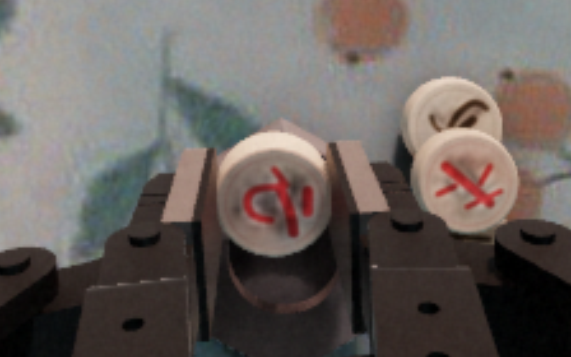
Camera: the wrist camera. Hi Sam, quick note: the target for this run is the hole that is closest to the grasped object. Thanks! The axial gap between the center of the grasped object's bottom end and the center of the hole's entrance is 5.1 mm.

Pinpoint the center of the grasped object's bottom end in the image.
x=273, y=183
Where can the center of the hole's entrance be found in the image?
x=285, y=256
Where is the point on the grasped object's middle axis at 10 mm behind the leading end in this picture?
x=274, y=203
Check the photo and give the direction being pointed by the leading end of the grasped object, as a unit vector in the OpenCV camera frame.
[-0.02, -0.21, 0.98]
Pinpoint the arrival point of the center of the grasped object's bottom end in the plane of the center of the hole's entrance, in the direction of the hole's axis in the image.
x=273, y=179
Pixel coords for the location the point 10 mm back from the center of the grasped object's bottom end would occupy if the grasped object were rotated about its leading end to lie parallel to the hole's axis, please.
x=273, y=193
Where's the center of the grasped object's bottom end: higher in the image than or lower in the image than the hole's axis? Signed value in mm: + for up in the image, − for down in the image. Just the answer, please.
17
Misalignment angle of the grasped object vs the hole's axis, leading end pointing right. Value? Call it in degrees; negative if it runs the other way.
-1
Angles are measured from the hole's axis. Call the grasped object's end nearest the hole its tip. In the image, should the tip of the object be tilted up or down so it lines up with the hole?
down
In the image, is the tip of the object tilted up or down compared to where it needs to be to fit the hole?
up
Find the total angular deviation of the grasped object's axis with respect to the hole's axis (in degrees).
12°
